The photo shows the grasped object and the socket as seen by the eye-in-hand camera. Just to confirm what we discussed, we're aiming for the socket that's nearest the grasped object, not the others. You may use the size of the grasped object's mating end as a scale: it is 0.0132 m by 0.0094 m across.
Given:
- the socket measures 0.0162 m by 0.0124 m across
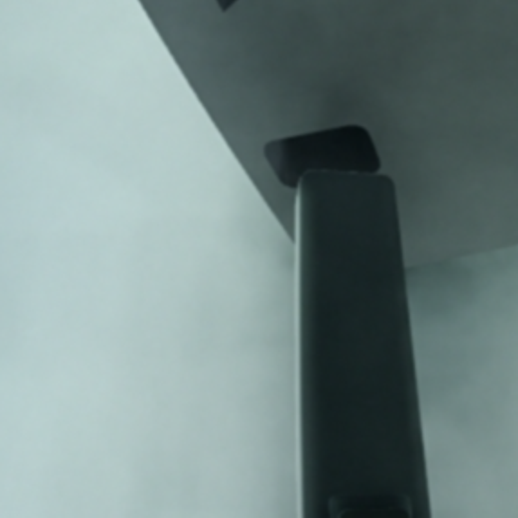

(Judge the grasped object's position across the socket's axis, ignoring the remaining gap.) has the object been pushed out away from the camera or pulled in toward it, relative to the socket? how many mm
pulled in toward the camera, 2.1 mm
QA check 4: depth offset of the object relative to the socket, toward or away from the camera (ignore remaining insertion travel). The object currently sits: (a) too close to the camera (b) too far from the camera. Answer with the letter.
a
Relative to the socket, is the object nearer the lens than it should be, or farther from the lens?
Nearer
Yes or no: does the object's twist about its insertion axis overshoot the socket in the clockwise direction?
Yes
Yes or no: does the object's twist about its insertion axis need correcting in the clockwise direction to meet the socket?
No
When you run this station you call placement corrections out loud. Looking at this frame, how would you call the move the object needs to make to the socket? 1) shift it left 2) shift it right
1
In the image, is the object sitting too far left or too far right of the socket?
Right
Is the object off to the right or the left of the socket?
It's off to the right.
